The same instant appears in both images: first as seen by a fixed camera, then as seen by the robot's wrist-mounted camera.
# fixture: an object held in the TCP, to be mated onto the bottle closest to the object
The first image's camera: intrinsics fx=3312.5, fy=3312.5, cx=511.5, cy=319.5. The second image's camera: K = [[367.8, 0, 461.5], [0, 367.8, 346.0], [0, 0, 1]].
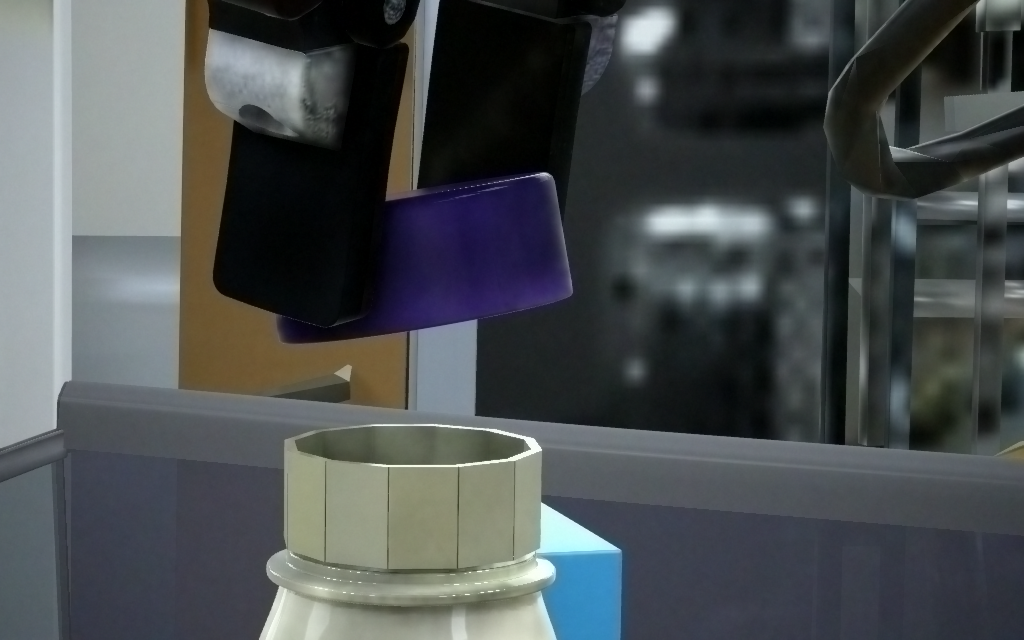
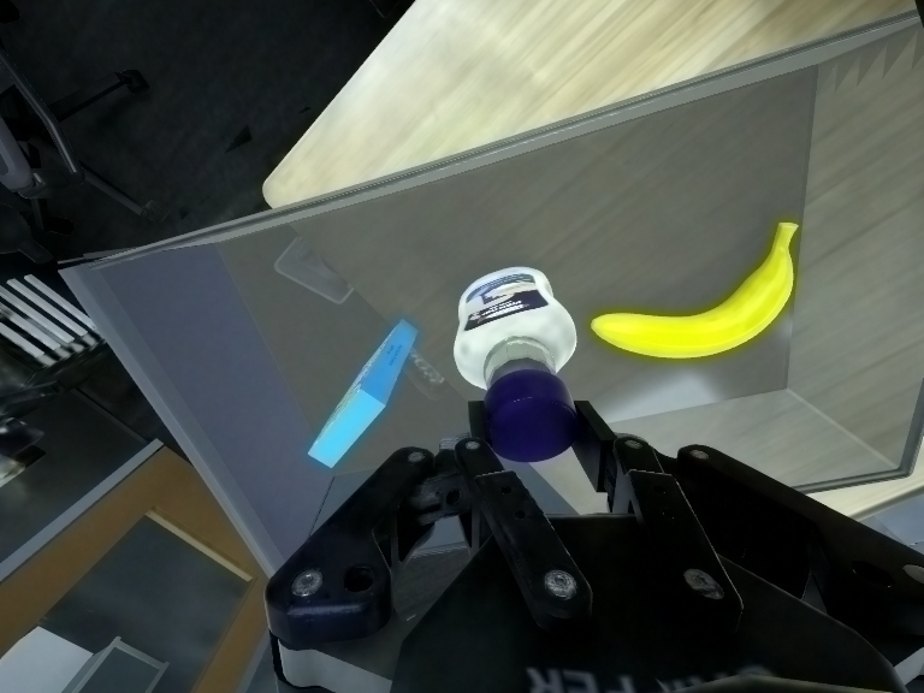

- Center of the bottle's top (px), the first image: (411, 444)
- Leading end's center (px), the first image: (427, 319)
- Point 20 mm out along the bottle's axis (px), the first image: (414, 302)
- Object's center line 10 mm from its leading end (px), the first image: (415, 248)
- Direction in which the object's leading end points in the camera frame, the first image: [0.17, 0.98, 0.06]
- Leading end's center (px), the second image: (525, 403)
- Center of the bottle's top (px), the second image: (522, 387)
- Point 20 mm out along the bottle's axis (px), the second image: (527, 410)
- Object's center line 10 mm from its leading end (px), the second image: (529, 419)
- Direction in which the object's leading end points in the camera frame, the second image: [-0.01, -0.58, 0.81]
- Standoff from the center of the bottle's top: 17.7 mm
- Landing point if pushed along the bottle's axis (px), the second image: (521, 384)
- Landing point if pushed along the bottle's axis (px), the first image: (425, 445)
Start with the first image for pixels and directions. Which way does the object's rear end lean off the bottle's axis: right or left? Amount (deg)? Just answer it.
11° left
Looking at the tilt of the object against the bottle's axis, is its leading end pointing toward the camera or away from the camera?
Toward
